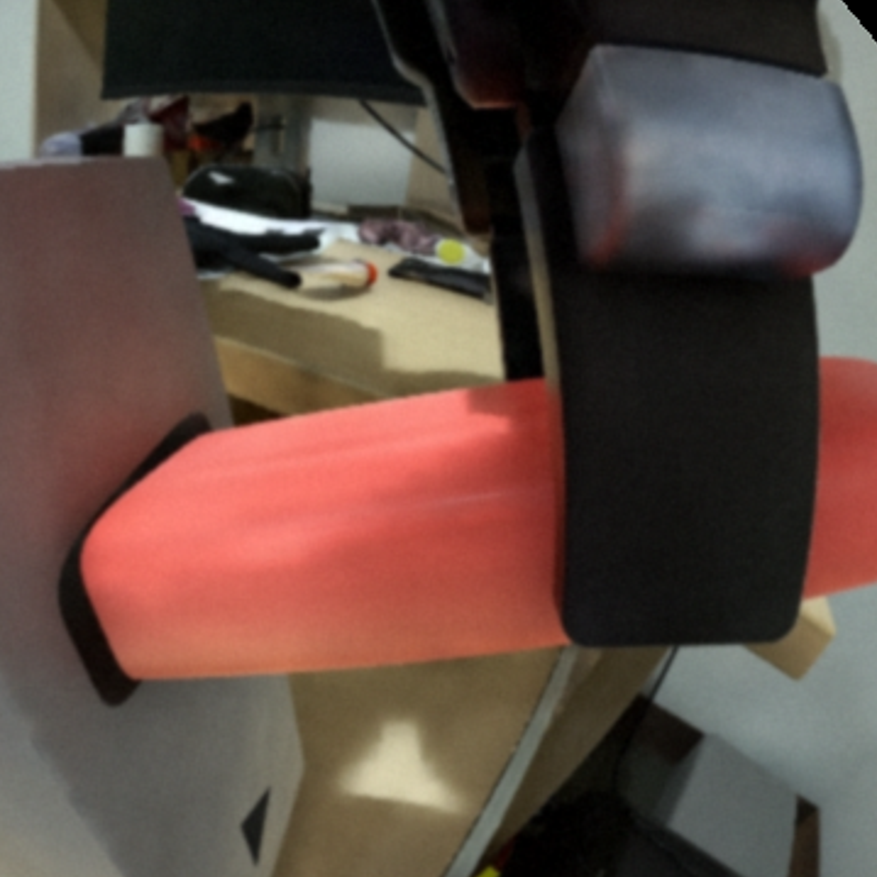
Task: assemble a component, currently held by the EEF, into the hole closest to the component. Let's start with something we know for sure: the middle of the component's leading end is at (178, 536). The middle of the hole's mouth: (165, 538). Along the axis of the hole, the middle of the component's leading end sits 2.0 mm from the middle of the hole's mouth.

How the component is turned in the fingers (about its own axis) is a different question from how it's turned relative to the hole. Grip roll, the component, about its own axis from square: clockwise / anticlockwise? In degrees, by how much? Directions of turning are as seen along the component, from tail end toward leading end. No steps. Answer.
7.4° anticlockwise
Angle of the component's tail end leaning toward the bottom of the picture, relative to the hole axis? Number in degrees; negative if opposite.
-7.0
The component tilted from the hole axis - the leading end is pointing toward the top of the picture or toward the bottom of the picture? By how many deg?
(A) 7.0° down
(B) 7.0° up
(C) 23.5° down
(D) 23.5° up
A
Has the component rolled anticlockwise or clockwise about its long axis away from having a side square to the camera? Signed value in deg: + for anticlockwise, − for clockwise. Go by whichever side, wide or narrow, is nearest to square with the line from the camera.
20.8
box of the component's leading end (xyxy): [64, 422, 244, 702]
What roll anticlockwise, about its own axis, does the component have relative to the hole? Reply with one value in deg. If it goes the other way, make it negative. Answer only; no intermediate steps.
-8.1
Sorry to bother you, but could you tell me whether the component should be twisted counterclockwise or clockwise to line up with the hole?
Counterclockwise
